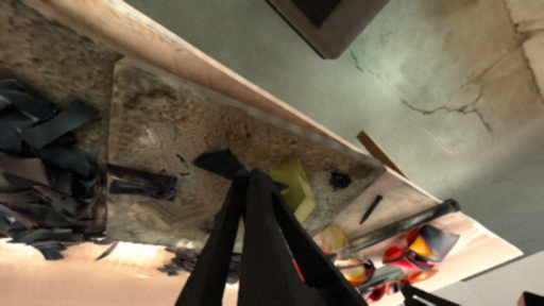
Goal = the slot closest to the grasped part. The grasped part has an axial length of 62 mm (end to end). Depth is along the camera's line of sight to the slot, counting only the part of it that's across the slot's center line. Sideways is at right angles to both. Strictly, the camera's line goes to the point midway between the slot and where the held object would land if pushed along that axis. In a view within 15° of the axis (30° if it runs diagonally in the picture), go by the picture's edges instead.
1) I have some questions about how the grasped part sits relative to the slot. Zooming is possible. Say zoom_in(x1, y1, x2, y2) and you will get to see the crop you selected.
zoom_in(190, 120, 300, 230)
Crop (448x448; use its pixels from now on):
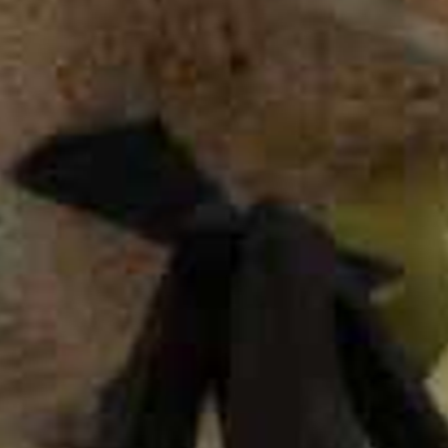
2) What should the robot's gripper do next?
Swing the grasped part's tail end 17° closer to the camera, pivoting on its leading end. Then push it straight in.
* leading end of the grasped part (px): [359, 296]
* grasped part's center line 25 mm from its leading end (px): [264, 245]
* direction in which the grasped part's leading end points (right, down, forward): [0.56, 0.43, 0.71]
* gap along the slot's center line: 3.4 mm
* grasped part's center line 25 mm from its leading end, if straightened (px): [301, 266]
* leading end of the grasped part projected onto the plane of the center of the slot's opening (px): [365, 299]
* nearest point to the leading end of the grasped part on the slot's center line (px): [361, 297]
